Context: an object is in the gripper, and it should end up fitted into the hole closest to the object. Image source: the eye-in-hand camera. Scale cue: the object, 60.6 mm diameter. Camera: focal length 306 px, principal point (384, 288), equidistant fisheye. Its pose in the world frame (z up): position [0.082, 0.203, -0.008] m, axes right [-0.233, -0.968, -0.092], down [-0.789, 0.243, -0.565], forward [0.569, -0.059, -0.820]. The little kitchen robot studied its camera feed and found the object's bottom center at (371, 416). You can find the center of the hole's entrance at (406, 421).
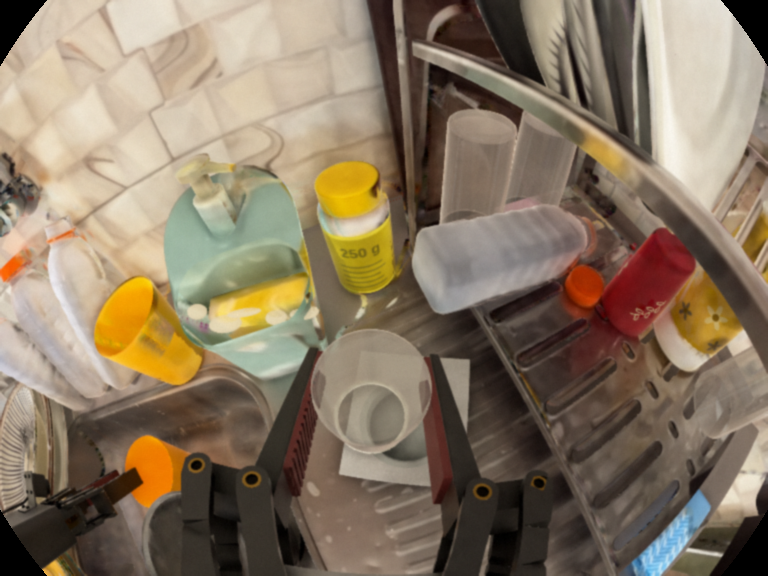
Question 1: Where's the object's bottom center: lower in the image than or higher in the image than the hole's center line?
higher

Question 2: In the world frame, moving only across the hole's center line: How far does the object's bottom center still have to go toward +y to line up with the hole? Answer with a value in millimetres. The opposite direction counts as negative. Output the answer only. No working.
-26.4

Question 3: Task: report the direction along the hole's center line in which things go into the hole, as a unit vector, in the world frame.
[0.00, 0.00, -1.00]

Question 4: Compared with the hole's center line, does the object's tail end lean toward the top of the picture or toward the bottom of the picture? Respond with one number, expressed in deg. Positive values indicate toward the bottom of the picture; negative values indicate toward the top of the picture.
4.6

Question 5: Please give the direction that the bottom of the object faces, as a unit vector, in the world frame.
[0.11, 0.11, -0.99]

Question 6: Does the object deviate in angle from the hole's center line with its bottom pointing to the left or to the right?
left

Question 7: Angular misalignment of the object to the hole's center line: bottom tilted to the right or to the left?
left

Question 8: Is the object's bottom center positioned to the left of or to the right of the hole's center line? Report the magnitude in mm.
left, 28.1 mm

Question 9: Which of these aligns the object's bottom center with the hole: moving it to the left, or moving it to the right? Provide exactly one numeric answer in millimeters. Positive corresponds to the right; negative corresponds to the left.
28.1
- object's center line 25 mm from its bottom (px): (371, 412)
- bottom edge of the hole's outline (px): (407, 461)
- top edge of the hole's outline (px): (405, 383)
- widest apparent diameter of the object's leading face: 75 px
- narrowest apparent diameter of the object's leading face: 72 px
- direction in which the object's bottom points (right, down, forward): [-0.04, 0.50, 0.87]

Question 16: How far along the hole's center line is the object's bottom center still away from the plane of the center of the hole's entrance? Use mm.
Unclear from nearly end-on: about 0 to 16 mm. A look from the side would settle it.
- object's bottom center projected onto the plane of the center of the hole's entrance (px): (372, 417)
